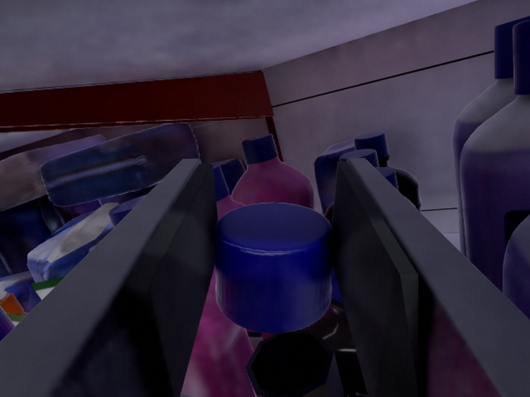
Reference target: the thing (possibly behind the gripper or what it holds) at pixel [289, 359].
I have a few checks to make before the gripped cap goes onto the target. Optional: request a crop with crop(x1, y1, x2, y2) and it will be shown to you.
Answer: crop(100, 107, 390, 397)
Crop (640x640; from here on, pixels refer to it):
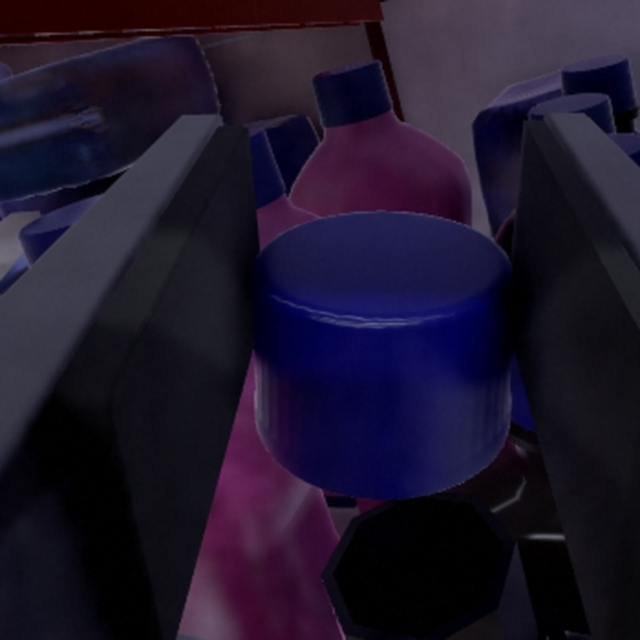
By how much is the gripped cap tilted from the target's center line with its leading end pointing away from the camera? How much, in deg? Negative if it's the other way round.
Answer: 5
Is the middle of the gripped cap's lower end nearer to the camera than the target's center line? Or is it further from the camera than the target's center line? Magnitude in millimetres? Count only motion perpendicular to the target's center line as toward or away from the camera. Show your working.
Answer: Leading end at (382, 406), target at (417, 557)
Gap along the axis ≈ 18.3 mm
Pushed straight on, it lands at (418, 531)
Its miss has a component of 24.6 px further from the camera
Scale that way ≈ 6.49 px/mm
Offset = 24.6 / 6.49 = 3.8 mm
Answer: Further, 3.8 mm
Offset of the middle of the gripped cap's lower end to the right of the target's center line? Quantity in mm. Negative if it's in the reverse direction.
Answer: 1.1
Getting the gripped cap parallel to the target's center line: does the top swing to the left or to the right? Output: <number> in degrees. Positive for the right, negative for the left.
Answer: -13
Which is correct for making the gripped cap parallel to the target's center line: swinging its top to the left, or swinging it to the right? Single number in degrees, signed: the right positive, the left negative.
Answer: -13
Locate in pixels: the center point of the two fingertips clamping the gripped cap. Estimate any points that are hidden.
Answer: (382, 220)
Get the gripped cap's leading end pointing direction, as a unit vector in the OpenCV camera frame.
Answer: [0.01, 0.93, 0.36]
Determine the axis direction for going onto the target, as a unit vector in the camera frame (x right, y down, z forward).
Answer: [0.25, 0.92, 0.30]
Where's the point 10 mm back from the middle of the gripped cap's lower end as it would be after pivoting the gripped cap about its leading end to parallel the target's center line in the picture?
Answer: (359, 330)
